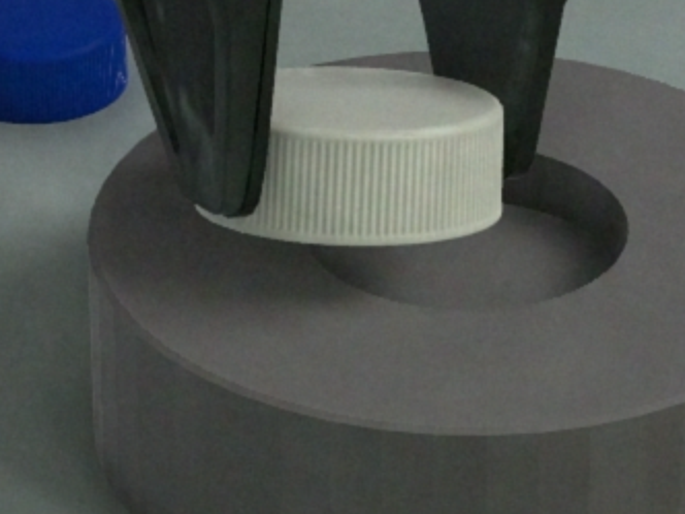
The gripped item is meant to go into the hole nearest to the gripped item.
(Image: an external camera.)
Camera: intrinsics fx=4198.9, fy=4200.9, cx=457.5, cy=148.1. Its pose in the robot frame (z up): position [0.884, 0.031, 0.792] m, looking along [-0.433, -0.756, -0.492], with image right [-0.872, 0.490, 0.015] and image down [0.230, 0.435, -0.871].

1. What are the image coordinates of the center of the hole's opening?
[464, 224]
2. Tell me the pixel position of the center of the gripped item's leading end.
[348, 207]
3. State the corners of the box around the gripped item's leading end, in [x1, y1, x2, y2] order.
[194, 171, 501, 246]
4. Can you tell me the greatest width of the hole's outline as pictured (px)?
327 px
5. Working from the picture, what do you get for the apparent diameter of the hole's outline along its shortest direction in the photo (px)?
166 px
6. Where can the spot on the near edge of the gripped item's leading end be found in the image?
[346, 246]
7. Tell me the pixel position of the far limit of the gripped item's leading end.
[349, 171]
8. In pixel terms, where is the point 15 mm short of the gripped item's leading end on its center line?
[351, 102]
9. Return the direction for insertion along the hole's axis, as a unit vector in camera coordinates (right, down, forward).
[-0.01, 0.87, 0.49]
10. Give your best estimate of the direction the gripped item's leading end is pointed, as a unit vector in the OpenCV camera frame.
[-0.04, 0.97, 0.23]
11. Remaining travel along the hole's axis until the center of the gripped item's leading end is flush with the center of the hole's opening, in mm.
8.1 mm
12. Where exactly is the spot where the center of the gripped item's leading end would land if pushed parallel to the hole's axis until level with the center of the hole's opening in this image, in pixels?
[348, 257]
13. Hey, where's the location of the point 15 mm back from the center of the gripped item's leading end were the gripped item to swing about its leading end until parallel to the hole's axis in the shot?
[348, 113]
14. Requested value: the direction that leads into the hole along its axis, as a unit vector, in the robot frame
[0.00, 0.00, -1.00]
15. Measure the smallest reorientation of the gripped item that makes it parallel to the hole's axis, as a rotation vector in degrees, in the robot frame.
[-14, 9, 0]
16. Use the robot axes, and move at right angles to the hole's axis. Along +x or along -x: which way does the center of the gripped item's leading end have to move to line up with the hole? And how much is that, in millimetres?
-x, 19.0 mm
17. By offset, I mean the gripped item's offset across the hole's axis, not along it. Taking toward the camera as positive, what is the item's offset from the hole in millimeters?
9.5 mm
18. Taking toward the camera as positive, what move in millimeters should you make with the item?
-9.5 mm
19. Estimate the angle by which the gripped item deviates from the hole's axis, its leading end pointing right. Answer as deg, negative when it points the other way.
-1
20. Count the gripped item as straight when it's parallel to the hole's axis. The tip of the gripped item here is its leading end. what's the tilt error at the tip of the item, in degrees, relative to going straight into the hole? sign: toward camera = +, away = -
+16°
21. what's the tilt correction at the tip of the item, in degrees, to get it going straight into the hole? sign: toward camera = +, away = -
-16°
